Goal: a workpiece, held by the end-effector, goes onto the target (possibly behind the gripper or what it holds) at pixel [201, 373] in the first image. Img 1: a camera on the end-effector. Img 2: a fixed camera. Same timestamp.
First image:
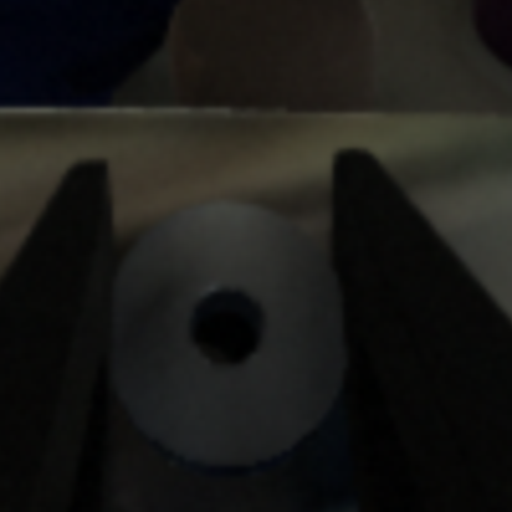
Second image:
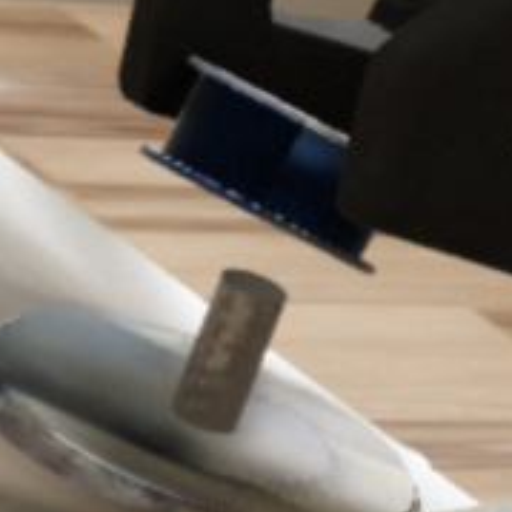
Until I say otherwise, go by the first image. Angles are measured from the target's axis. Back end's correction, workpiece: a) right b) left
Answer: b
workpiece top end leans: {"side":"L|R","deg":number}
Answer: {"side":"R","deg":1.5}
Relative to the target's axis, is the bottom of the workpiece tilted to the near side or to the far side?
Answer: far side
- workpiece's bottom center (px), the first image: (225, 346)
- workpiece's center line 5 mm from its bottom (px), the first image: (226, 334)
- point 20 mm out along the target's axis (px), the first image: (183, 249)
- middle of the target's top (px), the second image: (255, 285)
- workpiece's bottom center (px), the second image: (255, 214)
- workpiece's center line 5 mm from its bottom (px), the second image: (285, 158)
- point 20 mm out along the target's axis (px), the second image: (342, 60)
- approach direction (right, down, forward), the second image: [-0.36, 0.87, 0.33]
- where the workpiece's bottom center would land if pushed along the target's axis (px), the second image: (233, 269)
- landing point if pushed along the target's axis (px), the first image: (228, 375)
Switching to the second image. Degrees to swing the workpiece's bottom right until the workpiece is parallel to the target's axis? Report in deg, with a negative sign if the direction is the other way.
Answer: 6.8
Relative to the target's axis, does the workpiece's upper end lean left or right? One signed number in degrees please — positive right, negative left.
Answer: 6.8
